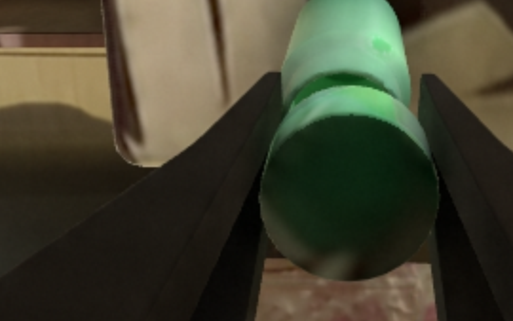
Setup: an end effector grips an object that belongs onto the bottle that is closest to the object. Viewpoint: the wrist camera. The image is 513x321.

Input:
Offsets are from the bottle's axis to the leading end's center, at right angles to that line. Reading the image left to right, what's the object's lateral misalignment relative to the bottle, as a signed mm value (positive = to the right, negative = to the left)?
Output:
+2 mm
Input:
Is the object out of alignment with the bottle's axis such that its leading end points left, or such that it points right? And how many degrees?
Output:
1° left
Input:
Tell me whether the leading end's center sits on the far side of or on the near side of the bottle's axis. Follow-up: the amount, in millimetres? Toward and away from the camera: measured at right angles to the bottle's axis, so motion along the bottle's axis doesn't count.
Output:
1 mm to the far side
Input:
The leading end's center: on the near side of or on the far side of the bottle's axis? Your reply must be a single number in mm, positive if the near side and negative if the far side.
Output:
-1
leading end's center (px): [349, 161]
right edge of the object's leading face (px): [430, 162]
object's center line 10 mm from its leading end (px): [349, 196]
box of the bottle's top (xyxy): [279, 67, 404, 183]
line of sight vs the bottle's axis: 32°
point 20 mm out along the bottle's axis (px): [339, 197]
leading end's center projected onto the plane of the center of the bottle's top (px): [350, 133]
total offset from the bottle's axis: 2 mm
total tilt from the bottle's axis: 3°
